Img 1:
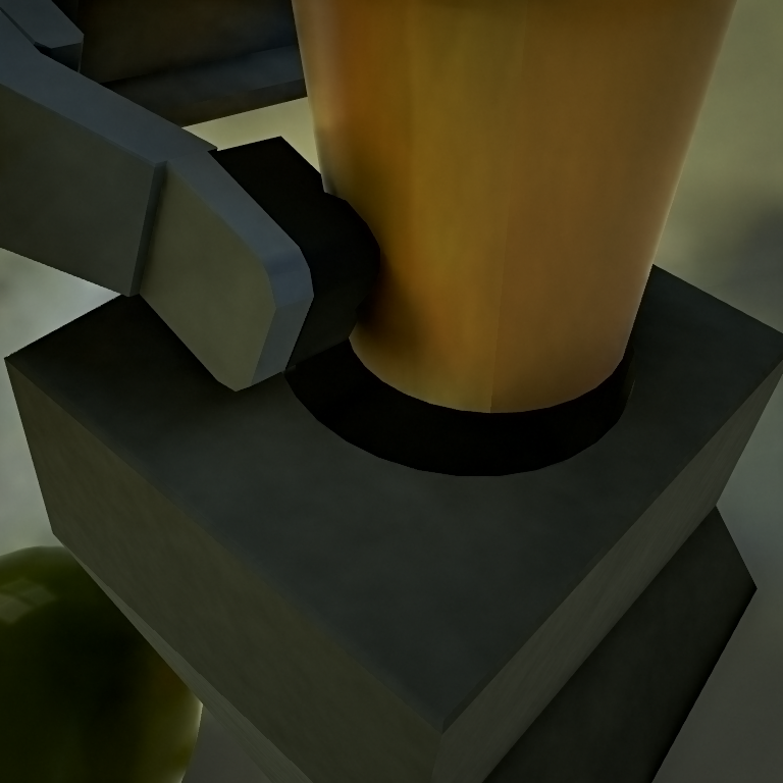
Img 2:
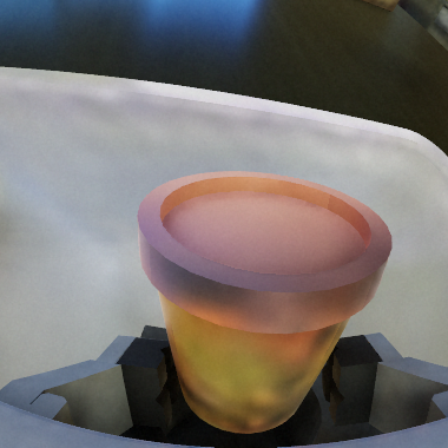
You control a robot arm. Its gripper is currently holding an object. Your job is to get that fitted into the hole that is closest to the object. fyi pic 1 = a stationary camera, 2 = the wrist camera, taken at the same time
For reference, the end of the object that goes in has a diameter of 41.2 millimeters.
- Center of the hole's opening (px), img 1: (456, 336)
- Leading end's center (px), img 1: (485, 322)
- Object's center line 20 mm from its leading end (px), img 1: (497, 175)
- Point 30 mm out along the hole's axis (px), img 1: (491, 132)
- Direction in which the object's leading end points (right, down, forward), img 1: [0.00, 0.77, 0.63]
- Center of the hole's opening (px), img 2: (239, 404)
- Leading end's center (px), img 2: (242, 382)
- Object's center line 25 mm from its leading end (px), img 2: (251, 322)
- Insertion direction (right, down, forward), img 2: [-0.14, 0.98, 0.16]
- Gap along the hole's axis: 5.5 mm
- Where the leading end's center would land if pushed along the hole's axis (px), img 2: (240, 394)
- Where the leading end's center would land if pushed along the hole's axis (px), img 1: (479, 354)
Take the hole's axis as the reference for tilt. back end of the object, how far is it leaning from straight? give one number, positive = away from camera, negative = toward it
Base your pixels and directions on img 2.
-7°
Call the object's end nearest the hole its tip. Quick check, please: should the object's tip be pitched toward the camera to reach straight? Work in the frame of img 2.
Yes
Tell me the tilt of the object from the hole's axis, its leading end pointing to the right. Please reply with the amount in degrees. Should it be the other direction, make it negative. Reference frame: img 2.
1
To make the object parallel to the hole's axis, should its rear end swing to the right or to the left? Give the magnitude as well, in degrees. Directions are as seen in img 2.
Right, 1°
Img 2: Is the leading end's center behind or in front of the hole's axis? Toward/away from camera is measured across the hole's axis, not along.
Behind
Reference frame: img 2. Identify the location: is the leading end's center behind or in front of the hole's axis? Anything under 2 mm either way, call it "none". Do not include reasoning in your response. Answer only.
Behind
